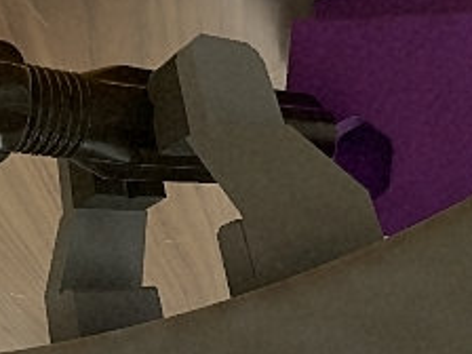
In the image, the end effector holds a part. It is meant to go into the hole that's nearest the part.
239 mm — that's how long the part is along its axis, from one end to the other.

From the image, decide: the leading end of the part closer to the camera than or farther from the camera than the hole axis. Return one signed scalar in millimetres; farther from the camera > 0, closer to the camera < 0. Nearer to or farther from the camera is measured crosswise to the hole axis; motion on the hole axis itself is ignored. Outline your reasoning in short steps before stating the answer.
Leading end at [311, 138], hole at [350, 163]
Gap along the axis ≈ 2.7 mm
Pushed straight in, it lands at [316, 138]
Its miss has a component of 34.9 px farther from the camera
Scale that way ≈ 3.53 px/mm
Offset = 34.9 / 3.53 = 9.9 mm
=> +9.9
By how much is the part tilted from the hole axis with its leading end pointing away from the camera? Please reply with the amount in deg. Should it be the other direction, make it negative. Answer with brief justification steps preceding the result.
If it were straight, the part would be seen about 28° from end-on
It's seen about 40° from end-on
Its back end leans 40 - 28 = 12° farther from the camera, so its leading end points closer to the camera
=> -12
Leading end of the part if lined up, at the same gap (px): [346, 163]
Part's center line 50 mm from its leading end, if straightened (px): [185, 129]
